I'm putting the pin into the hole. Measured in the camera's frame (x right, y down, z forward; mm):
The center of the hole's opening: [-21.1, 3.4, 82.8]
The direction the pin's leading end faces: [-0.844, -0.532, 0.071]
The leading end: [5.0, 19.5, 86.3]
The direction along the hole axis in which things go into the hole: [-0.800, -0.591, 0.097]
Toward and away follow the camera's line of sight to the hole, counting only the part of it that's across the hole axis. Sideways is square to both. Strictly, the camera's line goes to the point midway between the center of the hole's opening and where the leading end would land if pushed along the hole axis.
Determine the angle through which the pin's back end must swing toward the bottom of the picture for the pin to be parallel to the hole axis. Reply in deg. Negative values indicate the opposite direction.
4

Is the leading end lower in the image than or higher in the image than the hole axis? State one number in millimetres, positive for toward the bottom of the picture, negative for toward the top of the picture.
-4

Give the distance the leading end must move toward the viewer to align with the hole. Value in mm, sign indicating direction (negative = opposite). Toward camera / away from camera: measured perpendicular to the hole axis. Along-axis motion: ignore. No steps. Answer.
6

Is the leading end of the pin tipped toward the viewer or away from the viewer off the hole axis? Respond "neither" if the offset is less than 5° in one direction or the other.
neither
